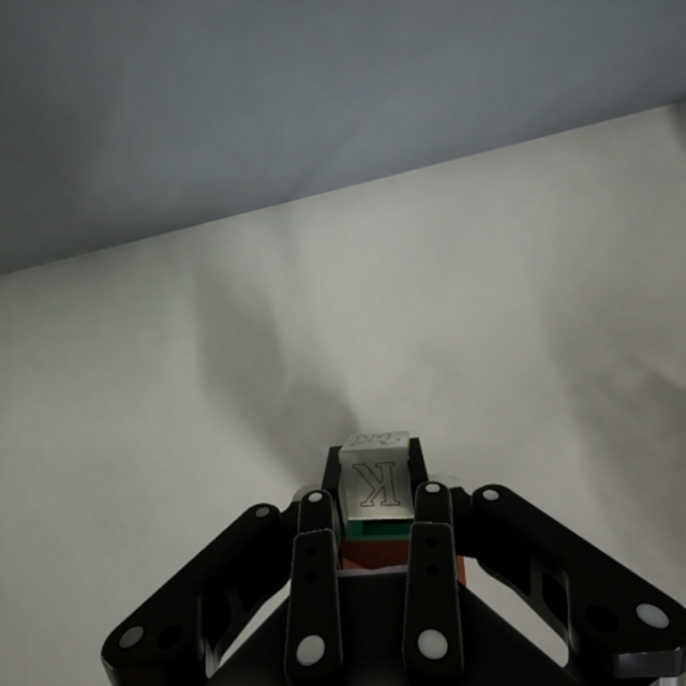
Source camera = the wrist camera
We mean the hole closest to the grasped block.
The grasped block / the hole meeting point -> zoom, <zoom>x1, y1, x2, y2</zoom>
<zoom>330, 390, 570, 630</zoom>
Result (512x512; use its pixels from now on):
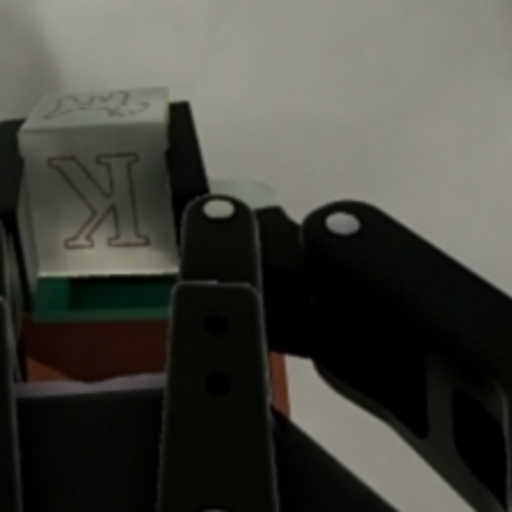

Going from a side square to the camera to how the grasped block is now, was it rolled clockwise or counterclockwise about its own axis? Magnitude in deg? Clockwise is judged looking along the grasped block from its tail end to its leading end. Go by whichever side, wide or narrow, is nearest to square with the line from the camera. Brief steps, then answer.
Across its leading end, its midline runs from (47, 246) to (185, 241)
Square to the camera, that would run from (46, 250) to (184, 236)
So it's rolled about 9° clockwise
Final answer: Clockwise, 9°

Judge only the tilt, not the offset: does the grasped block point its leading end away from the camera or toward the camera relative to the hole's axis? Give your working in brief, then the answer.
If it were straight, the grasped block would be seen about 55° from end-on
It's seen about 67° from end-on
Its tail end leans 67 - 55 = 12° away from the camera, so its leading end points toward the camera
Final answer: Toward

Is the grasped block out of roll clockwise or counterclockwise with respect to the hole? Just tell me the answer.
Clockwise

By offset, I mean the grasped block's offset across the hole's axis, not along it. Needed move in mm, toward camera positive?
-10.3 mm
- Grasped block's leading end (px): (115, 243)
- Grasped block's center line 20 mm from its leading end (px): (103, 152)
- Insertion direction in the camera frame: [0.14, 0.97, 0.18]
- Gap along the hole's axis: 12.0 mm
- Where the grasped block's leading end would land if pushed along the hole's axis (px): (121, 292)
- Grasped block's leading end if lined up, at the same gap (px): (113, 216)
